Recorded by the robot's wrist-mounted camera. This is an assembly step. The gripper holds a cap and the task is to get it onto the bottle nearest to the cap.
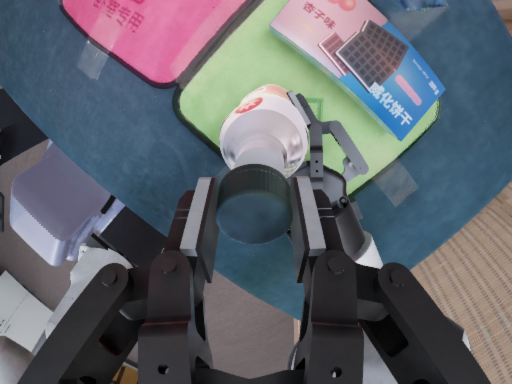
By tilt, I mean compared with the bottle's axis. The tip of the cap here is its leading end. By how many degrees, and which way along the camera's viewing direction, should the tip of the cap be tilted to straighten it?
11° away from the camera

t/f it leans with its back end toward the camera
false

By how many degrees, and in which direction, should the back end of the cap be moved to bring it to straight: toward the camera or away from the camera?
11°, toward the camera

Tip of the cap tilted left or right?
Left

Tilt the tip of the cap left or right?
Right
